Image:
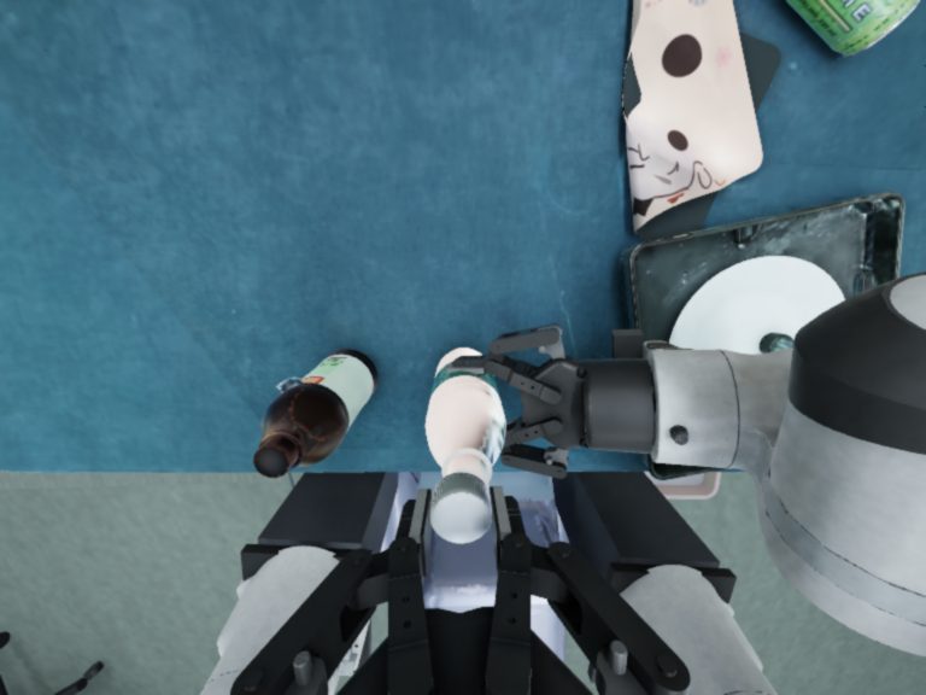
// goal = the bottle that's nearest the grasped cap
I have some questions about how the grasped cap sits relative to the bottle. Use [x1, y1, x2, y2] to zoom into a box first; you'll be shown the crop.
[400, 420, 530, 550]
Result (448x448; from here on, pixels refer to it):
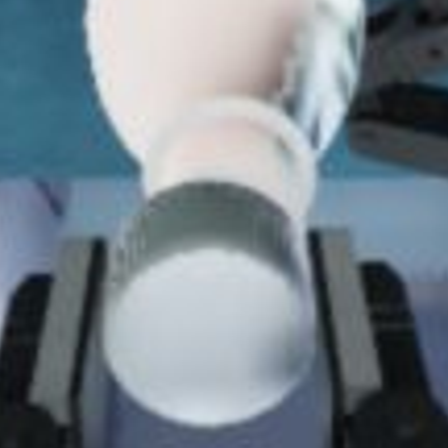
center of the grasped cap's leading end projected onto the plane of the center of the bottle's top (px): [208, 227]
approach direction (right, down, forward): [-0.01, -0.24, 0.97]
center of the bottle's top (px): [231, 229]
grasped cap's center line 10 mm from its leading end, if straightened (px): [209, 307]
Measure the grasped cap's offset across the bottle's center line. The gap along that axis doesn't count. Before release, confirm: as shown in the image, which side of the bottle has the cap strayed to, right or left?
Left
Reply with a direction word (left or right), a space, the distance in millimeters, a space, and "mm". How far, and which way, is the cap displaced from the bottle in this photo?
left 3.9 mm
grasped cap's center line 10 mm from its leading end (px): [209, 306]
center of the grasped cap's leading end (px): [209, 266]
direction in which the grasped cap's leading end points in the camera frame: [-0.01, -0.23, 0.97]
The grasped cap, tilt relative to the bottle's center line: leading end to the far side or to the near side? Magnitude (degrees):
far side, 1°
